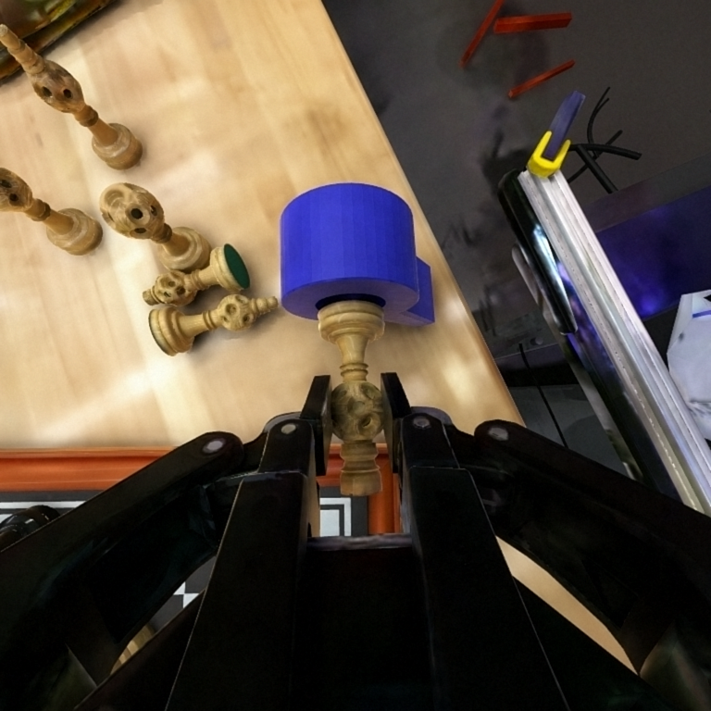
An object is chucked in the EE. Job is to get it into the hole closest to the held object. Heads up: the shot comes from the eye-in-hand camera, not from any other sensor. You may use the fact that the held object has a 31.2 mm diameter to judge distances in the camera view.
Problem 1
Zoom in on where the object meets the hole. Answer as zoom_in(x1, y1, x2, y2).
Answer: zoom_in(160, 210, 500, 550)
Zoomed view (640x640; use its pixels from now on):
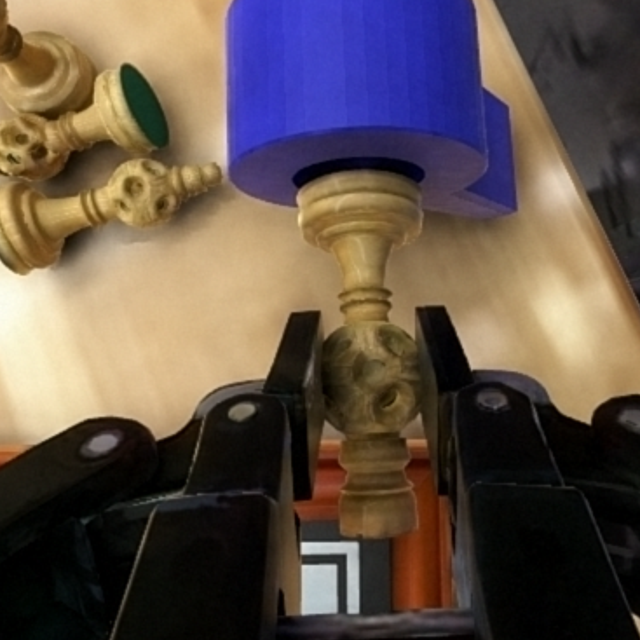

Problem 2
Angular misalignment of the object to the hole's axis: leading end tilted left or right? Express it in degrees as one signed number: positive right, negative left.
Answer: 0

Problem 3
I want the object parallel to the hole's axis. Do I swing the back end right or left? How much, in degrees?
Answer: 0°

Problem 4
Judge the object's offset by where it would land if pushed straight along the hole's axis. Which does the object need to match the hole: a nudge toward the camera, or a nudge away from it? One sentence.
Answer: It needs a nudge toward the camera.

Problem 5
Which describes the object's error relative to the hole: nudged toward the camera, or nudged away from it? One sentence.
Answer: It's nudged away from the camera.

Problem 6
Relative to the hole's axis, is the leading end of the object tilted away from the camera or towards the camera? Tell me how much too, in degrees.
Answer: away, 9°

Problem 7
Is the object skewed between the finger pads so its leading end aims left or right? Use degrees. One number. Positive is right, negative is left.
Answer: 0
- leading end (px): (359, 199)
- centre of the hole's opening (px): (358, 179)
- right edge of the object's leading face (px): (422, 196)
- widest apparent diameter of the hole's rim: 134 px
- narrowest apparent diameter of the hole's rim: 41 px
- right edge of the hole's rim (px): (425, 176)
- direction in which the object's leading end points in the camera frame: [-0.05, -0.96, 0.28]
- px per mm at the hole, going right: 4.1
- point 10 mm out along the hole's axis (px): (360, 220)
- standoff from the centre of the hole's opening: 4 mm
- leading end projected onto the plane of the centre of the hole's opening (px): (359, 184)
